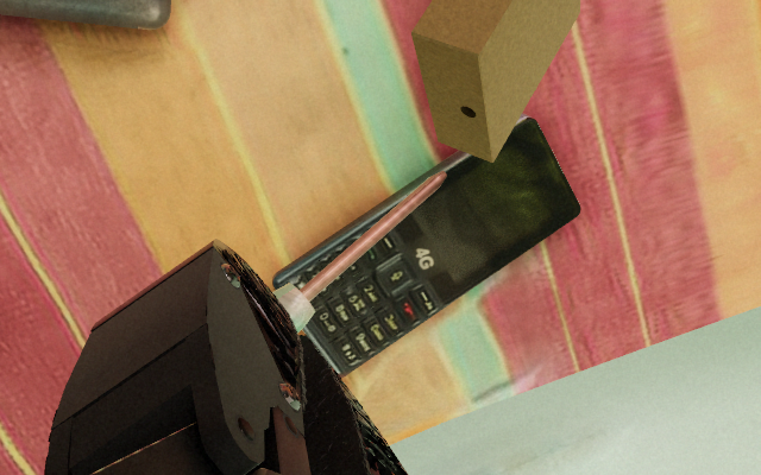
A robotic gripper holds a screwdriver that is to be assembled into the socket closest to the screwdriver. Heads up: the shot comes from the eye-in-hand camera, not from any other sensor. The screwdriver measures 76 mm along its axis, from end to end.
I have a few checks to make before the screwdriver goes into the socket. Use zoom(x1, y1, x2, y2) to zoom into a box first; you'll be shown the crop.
zoom(330, 60, 590, 320)
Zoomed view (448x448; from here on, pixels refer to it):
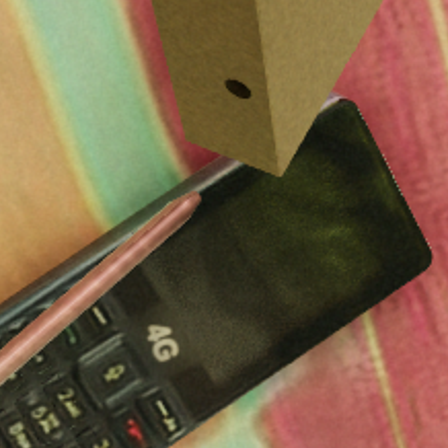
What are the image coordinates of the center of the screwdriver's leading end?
[196, 195]
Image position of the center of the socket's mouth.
[238, 89]
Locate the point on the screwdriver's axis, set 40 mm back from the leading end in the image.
[9, 359]
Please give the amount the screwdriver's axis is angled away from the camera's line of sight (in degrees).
67 degrees
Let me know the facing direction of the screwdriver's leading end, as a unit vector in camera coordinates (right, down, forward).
[0.72, -0.63, 0.28]
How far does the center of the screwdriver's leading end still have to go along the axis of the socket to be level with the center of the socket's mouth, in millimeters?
20 mm
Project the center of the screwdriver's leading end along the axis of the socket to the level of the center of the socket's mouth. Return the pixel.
[257, 94]
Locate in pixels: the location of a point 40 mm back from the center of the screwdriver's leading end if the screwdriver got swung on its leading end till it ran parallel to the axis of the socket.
[68, 409]
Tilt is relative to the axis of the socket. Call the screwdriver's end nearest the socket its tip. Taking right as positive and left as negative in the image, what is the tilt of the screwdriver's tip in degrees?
17°
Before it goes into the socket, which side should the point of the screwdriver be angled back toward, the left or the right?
It should be angled back toward the left.
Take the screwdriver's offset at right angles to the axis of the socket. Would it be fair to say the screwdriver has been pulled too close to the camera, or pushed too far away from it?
pulled
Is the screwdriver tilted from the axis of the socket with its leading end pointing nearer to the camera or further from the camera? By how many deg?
further, 1 degree
